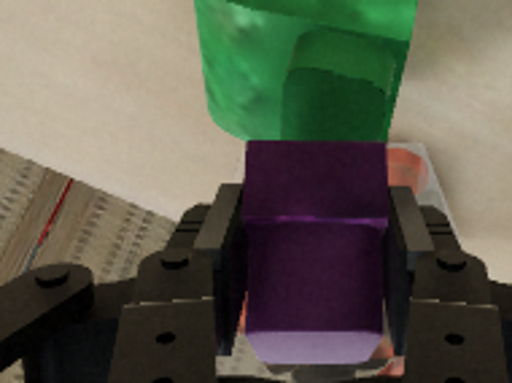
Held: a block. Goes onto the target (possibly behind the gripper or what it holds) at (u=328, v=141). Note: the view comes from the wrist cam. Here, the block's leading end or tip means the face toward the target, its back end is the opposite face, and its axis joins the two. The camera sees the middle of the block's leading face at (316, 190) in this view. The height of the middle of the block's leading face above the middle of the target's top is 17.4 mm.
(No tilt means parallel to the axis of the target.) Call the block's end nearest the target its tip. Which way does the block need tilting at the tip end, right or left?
Right
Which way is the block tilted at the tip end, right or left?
Left
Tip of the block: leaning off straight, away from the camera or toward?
Toward
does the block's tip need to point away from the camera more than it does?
yes
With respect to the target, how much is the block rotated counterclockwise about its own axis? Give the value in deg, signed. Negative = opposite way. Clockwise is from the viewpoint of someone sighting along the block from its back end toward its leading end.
1
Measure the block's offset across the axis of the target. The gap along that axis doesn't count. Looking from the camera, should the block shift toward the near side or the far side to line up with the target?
Far side
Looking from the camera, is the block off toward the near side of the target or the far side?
Near side
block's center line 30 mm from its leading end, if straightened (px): (288, 300)
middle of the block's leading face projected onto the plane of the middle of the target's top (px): (329, 136)
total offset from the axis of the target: 2.7 mm
